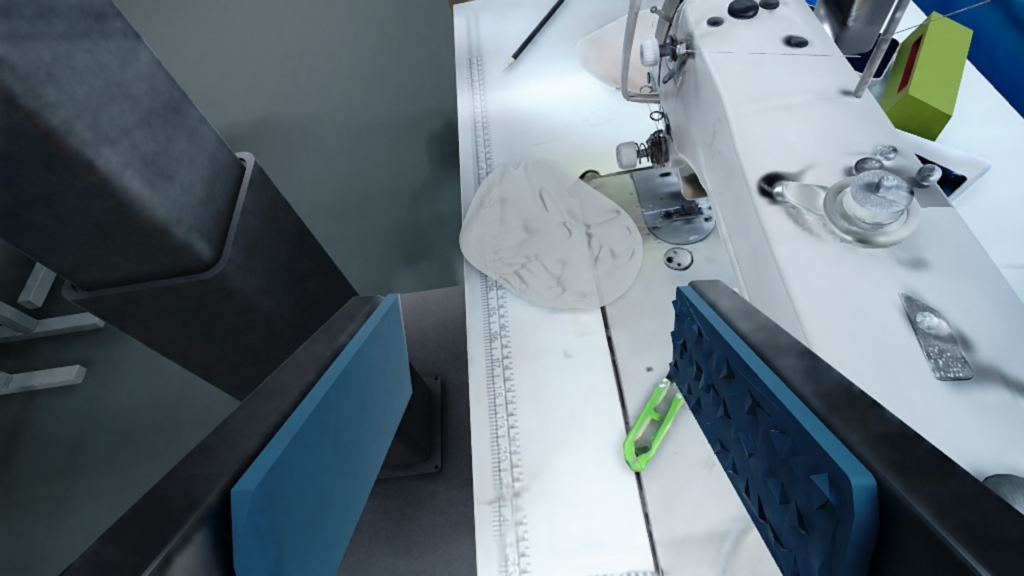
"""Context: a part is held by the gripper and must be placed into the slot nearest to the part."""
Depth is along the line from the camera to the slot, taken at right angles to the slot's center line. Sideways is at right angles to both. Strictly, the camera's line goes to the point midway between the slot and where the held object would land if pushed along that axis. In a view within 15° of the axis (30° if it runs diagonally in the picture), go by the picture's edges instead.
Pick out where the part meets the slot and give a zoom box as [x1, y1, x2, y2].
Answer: [820, 0, 940, 120]
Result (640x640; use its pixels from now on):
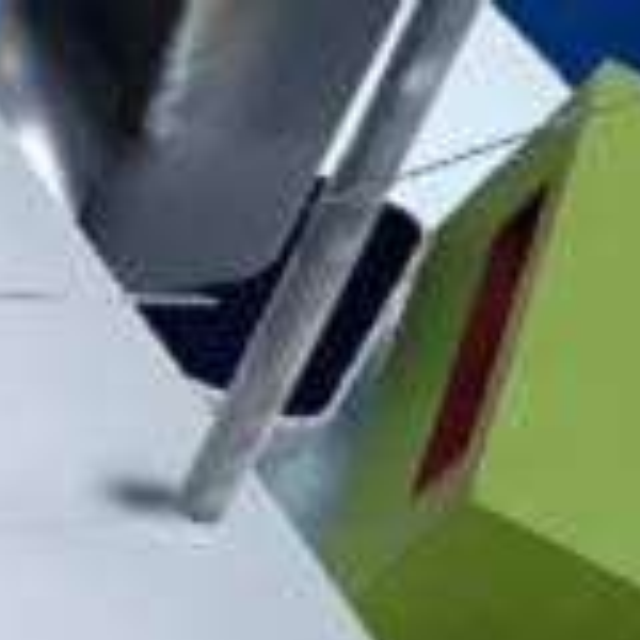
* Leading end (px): (370, 348)
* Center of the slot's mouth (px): (481, 337)
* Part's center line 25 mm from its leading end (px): (239, 295)
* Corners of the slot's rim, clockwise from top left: (495, 233), (549, 182), (466, 449), (411, 498)
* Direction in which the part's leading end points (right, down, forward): [0.81, 0.52, -0.27]
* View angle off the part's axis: 86°
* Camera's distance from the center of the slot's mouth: 65.5 cm
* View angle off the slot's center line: 74°
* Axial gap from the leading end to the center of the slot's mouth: 4.5 mm
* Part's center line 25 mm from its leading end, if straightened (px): (249, 287)
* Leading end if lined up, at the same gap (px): (458, 325)
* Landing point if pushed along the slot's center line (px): (392, 359)
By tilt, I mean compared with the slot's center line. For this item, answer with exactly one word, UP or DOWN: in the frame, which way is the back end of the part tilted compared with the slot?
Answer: DOWN
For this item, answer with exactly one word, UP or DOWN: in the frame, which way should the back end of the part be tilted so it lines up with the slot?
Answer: UP
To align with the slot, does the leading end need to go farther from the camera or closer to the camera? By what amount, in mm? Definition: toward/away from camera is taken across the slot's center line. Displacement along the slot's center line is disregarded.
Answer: Hard to tell from this view: somewhere between 46.0 mm closer and 32.0 mm closer. A closer look or another angle would help.
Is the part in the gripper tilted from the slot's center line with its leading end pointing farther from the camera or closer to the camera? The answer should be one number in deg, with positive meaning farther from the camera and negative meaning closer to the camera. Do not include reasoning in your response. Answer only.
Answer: -10
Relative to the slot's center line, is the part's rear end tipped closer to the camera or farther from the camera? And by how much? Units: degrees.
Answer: Farther, 10°
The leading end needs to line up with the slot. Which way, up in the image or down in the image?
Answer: Up
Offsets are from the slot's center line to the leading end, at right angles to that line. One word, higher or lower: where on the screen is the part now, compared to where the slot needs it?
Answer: lower
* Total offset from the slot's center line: 37.7 mm
